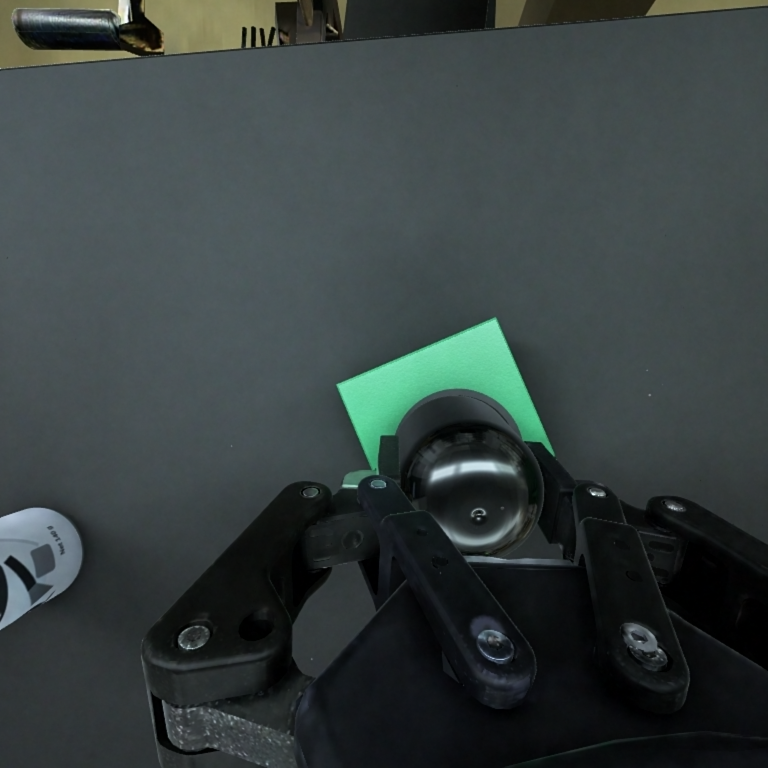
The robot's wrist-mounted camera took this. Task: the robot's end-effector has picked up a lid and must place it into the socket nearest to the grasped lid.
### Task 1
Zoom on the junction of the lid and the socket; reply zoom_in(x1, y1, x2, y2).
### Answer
zoom_in(310, 330, 540, 560)
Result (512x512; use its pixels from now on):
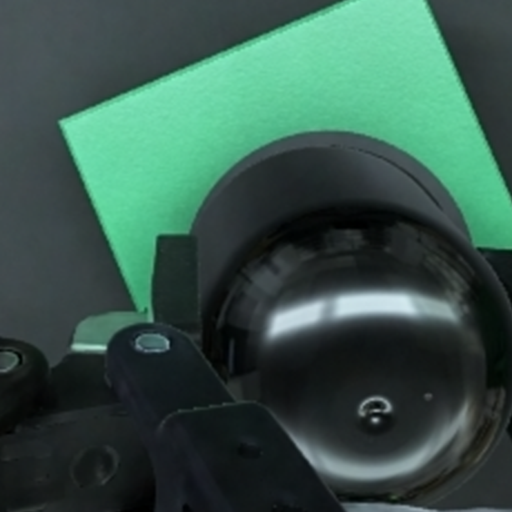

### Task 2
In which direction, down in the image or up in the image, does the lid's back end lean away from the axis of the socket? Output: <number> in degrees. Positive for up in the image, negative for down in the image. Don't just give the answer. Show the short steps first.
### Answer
Leading end at (317, 274)
50 mm back along its center line: (372, 406)
If it were straight, that would be at (364, 332)
The difference has a component of 75.8 px down in the image
At about 6.99 px/mm, that's 75.8 / 6.99 = 10.8 mm
Its back end leans asin(10.8 / 50) = 12° that way, so its leading end points up in the image
Answer: -12

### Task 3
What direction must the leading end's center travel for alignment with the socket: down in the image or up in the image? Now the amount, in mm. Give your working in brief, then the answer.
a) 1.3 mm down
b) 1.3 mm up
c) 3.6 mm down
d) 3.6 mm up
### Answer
Leading end at (317, 274), socket at (328, 276)
Gap along the axis ≈ 5.9 mm
Pushed straight in, it lands at (313, 270)
Its miss has a component of 6.4 px up in the image
Scale that way ≈ 4.89 px/mm
Offset = 6.4 / 4.89 = 1.3 mm
Answer: a

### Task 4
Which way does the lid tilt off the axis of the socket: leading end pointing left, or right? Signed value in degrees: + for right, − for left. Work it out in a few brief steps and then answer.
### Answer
Leading end at (317, 274)
50 mm back along its center line: (372, 406)
If it were straight, that would be at (364, 332)
The difference has a component of 8.8 px right
At about 7.02 px/mm, that's 8.8 / 7.02 = 1.3 mm
Its back end leans asin(1.3 / 50) = 1° that way, so its leading end points left
Answer: -1
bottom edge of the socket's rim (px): (329, 407)
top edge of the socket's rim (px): (328, 145)
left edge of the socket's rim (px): (197, 275)
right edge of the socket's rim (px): (461, 277)
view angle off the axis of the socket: 12°
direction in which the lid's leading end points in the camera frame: [0.01, -0.21, 0.98]
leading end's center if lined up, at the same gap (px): (333, 281)
